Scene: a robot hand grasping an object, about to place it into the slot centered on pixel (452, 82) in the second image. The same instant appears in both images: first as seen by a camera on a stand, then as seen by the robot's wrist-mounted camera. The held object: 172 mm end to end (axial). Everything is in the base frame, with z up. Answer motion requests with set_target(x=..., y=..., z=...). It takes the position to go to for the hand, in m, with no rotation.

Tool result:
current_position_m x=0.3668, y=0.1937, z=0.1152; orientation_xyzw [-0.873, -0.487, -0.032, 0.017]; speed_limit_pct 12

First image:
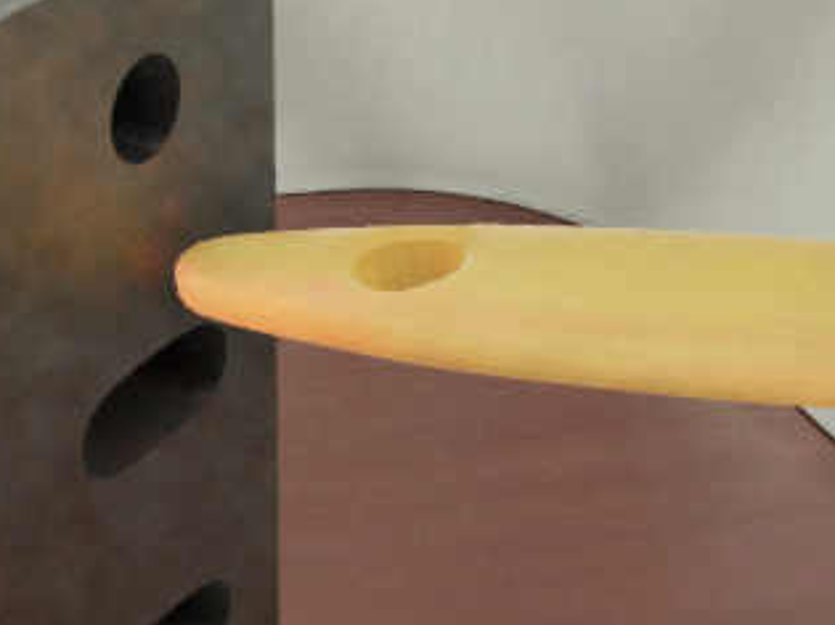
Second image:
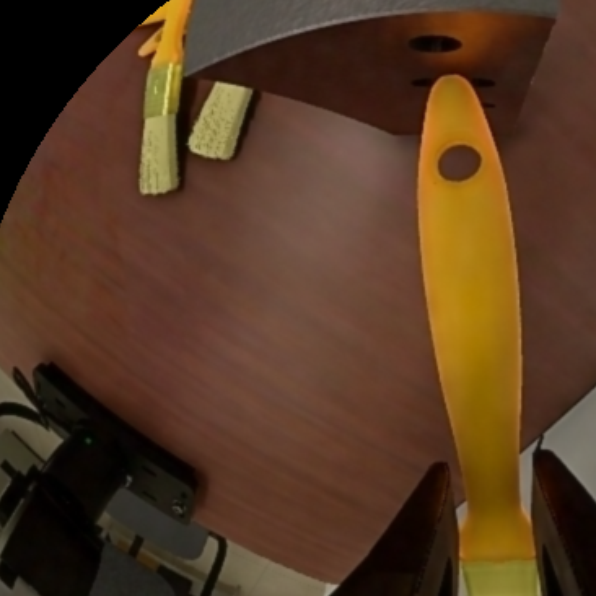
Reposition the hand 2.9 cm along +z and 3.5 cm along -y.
set_target(x=0.3668, y=0.1587, z=0.1442)
